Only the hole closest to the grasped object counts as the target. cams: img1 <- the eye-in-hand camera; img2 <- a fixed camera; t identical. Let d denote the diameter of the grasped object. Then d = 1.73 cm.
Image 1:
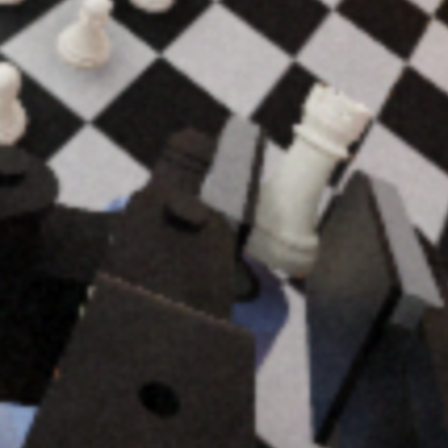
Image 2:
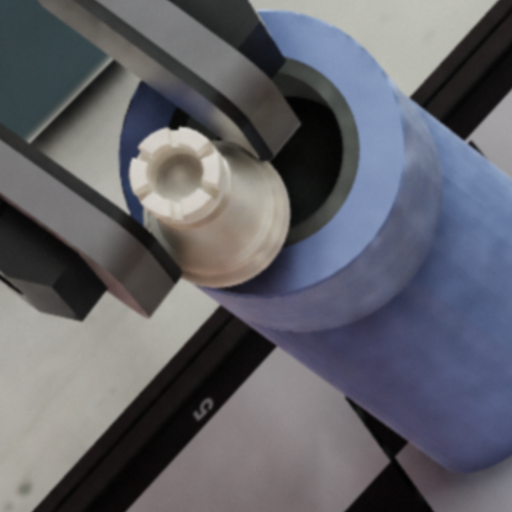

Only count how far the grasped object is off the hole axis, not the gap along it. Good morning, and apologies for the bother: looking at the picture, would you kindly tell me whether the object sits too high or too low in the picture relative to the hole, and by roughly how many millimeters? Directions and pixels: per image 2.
Too low, by 9 mm

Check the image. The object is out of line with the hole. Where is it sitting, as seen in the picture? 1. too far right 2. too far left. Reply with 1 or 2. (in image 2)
2

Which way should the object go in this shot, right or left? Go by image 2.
It should go right.
